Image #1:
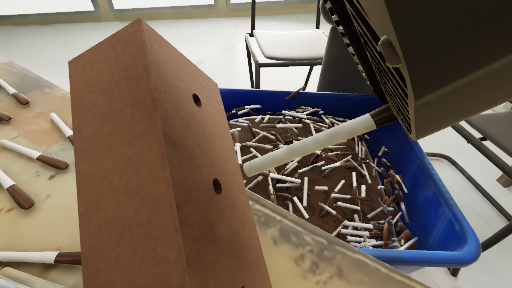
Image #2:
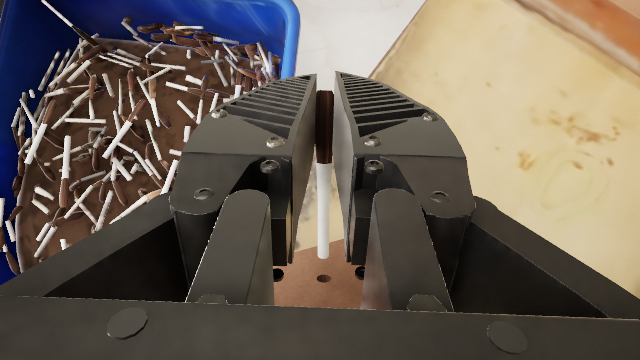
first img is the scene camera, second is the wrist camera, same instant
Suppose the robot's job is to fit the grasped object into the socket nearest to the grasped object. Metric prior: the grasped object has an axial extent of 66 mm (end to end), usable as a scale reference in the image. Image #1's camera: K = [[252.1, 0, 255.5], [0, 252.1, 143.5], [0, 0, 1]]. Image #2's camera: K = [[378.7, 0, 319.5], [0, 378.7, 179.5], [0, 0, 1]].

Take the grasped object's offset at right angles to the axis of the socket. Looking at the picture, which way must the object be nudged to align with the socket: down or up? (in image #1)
Down
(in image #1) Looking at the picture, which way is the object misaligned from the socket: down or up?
Up
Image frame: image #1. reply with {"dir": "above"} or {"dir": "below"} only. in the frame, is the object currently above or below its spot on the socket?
{"dir": "above"}
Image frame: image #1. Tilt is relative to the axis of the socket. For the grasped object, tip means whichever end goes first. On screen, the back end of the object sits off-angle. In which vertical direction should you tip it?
Down
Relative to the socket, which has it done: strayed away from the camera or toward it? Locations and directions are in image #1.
toward
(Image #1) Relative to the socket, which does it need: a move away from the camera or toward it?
away
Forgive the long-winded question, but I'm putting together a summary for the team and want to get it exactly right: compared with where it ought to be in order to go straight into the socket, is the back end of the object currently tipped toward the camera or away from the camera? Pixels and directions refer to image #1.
Toward
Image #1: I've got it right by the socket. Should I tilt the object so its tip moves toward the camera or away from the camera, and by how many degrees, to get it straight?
Tip toward the camera, 2°
